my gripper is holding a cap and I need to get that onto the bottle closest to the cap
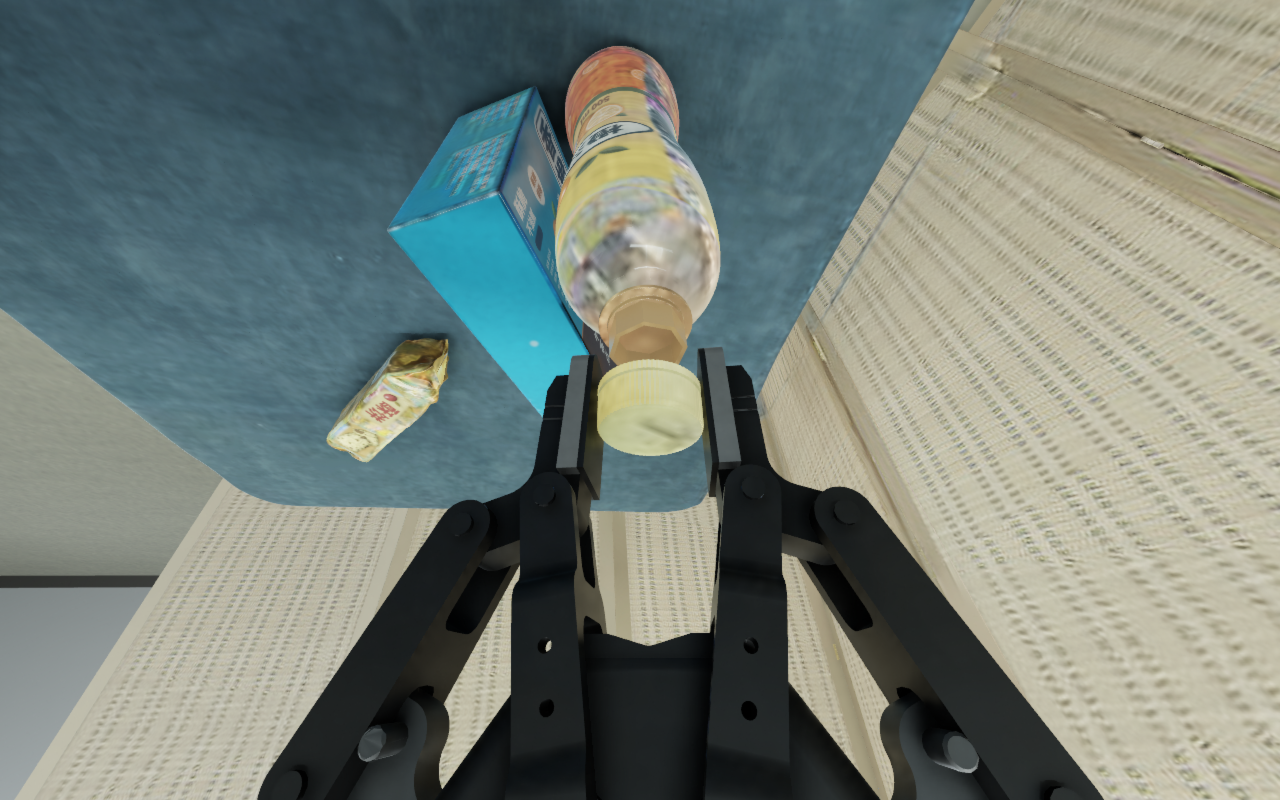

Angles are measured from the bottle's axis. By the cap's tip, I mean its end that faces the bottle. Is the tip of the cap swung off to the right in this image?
Yes.
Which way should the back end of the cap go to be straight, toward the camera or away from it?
Toward the camera, by 4°.
